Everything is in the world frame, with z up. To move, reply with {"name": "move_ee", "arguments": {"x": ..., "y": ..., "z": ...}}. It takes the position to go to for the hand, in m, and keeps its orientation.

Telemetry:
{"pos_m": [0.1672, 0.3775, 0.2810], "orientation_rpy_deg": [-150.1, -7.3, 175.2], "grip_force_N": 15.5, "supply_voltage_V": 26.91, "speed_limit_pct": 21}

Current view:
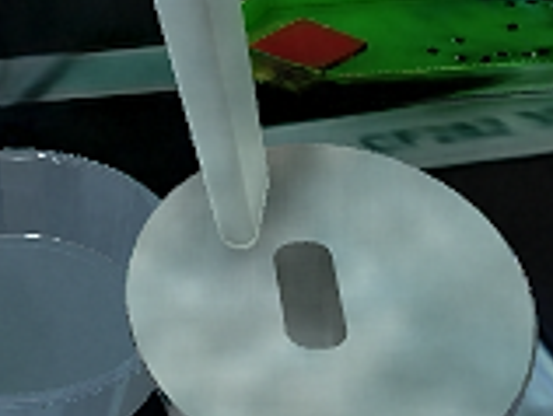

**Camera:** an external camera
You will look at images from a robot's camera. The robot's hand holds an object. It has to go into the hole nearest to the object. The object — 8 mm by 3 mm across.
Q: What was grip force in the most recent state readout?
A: 15.5 N
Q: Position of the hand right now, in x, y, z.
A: [0.1672, 0.3775, 0.2810]
